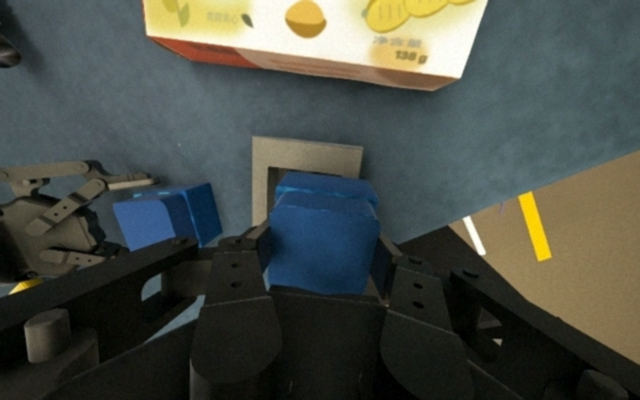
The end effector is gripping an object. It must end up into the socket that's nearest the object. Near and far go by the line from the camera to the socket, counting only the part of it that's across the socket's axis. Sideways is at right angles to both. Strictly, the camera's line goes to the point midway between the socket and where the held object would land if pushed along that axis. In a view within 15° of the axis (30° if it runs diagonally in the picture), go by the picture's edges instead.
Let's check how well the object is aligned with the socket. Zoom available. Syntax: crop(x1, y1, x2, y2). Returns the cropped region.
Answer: crop(230, 80, 430, 280)
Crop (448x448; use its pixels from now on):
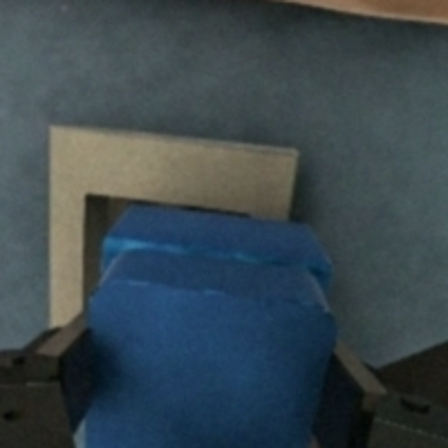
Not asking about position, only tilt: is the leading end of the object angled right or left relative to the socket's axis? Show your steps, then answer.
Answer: Leading end at (209, 296)
50 mm back along its center line: (204, 375)
If it were straight, that would be at (182, 361)
The difference has a component of 26.3 px right
At about 3.69 px/mm, that's 26.3 / 3.69 = 7.1 mm
Its tail end leans asin(7.1 / 50) = 8° that way, so its leading end points left
Final answer: left
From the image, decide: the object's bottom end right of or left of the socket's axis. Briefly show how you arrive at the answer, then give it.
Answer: Leading end at (209, 296), socket at (159, 283)
Gap along the axis ≈ 9.1 mm
Pushed straight in, it lands at (212, 288)
Its miss has a component of 48.2 px right
Scale that way ≈ 2.53 px/mm
Offset = 48.2 / 2.53 = 19.1 mm
Final answer: right
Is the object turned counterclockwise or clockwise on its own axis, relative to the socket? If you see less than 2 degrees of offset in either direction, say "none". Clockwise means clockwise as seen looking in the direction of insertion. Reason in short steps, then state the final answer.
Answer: Across its leading end, its midline runs from (124, 286) to (294, 307)
Matched to the socket, that would run from (124, 288) to (294, 305)
So it's rolled about 1° clockwise
Final answer: none
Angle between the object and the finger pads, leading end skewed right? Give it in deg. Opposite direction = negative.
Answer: 0
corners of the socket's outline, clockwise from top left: (84, 191), (251, 213), (230, 368), (81, 343)
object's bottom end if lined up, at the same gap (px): (153, 291)
